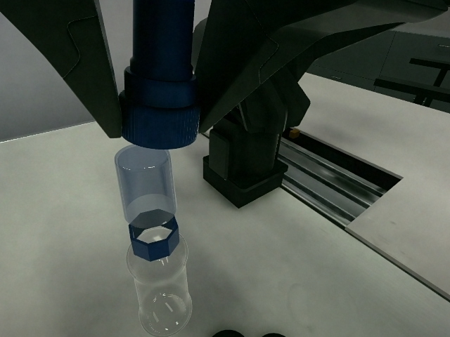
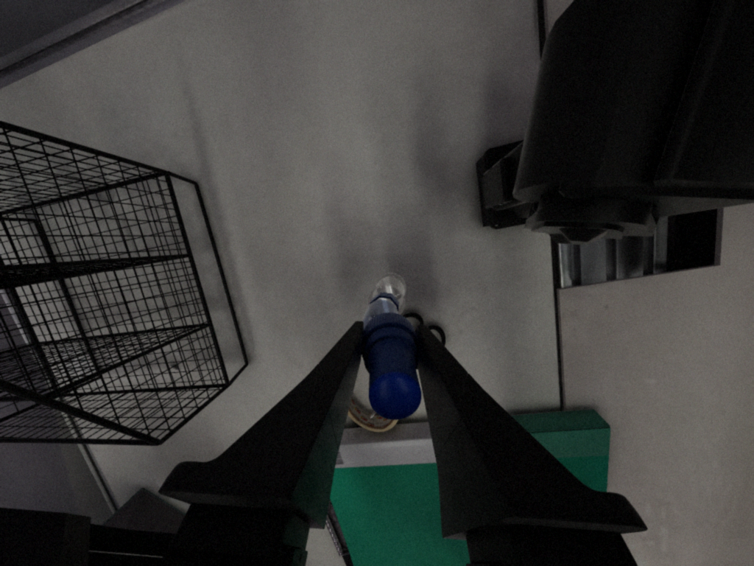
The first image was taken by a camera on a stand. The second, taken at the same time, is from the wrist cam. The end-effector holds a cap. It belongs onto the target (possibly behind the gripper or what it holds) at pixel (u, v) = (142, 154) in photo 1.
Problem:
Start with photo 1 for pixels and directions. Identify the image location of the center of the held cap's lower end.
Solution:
(159, 132)
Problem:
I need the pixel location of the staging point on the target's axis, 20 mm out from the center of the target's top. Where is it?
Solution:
(134, 103)
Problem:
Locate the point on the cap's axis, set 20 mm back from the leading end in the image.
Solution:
(161, 78)
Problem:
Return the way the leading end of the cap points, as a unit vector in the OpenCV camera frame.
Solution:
[-0.16, 0.84, 0.51]
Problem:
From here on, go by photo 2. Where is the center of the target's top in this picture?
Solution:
(376, 332)
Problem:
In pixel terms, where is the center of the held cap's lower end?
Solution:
(389, 337)
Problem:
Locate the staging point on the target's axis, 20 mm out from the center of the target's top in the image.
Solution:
(371, 349)
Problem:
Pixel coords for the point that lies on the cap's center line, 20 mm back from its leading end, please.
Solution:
(391, 357)
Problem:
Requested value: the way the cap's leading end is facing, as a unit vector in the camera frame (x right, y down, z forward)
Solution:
[0.01, -0.20, 0.98]
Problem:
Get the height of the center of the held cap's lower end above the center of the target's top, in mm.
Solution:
7.4
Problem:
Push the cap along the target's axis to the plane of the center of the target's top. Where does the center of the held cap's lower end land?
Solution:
(390, 331)
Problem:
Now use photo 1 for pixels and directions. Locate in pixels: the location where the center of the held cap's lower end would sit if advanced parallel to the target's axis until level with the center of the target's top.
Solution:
(161, 149)
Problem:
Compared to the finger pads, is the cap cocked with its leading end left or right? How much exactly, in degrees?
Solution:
1 degree left
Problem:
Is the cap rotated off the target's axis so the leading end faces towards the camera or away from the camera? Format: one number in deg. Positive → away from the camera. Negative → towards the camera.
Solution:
-1
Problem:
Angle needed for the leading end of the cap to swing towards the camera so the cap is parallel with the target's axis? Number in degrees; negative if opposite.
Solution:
-1
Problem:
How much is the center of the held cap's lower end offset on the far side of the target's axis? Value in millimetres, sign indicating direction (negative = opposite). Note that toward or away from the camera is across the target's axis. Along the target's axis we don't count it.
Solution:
2.3
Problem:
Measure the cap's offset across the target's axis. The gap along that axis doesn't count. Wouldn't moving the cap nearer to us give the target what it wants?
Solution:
Yes
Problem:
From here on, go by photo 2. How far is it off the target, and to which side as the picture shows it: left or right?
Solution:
7.2 mm to the right
